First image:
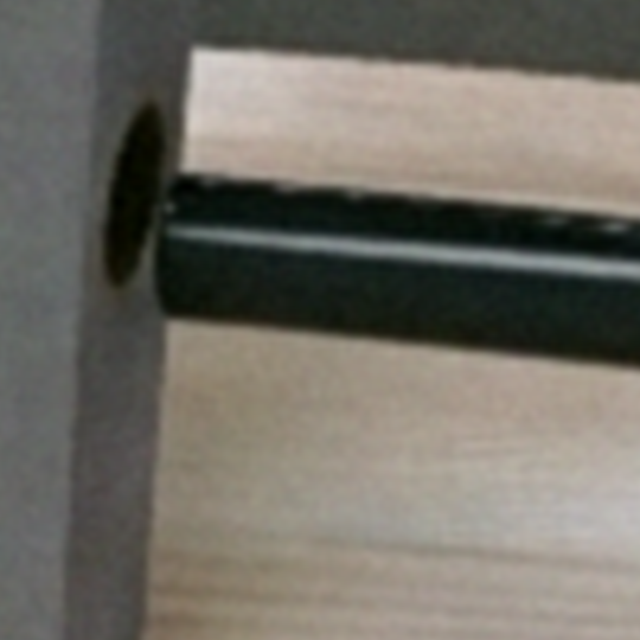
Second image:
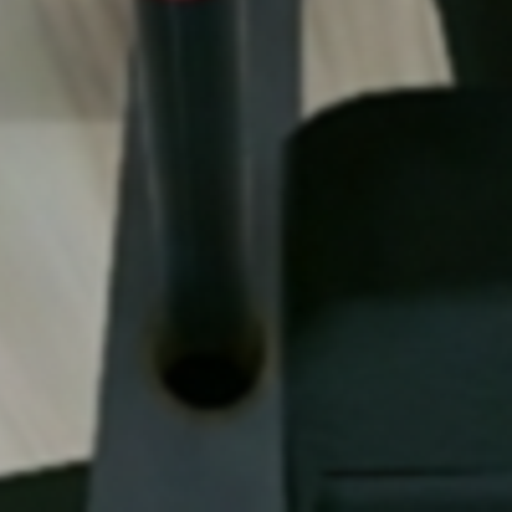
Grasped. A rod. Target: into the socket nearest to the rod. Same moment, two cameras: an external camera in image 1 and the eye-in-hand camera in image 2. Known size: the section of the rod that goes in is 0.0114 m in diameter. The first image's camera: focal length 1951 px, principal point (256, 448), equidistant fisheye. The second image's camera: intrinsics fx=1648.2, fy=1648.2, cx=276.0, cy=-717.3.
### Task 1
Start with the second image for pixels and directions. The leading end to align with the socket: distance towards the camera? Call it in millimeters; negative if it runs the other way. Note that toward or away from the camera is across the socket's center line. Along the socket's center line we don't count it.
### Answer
3.8
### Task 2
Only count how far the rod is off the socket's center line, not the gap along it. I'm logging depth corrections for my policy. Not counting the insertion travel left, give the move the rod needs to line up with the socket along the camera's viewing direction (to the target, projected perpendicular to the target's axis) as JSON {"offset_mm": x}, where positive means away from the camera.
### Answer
{"offset_mm": -3.8}
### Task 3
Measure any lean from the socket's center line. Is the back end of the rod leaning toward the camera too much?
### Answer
Yes
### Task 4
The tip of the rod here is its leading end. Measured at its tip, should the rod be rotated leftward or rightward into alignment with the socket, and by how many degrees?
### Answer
Leftward, 3.8°
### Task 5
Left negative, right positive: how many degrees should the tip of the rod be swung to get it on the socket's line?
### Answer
-3.8°
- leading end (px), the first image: (164, 245)
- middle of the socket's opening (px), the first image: (135, 195)
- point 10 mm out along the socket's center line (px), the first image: (264, 220)
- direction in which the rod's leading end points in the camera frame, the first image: [-0.98, -0.11, 0.15]
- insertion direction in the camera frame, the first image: [-0.96, -0.21, 0.17]
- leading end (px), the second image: (208, 305)
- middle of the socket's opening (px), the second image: (209, 347)
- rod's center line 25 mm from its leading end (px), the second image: (201, 207)
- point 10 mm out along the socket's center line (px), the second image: (213, 305)
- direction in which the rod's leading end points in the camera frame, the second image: [0.01, 0.82, 0.57]
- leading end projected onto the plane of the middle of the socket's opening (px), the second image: (207, 315)
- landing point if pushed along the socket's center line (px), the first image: (133, 239)
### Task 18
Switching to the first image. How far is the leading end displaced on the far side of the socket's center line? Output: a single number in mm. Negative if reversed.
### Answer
2.0
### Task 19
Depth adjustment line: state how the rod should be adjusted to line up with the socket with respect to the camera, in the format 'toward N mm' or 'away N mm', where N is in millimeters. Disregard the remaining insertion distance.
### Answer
toward 2.0 mm
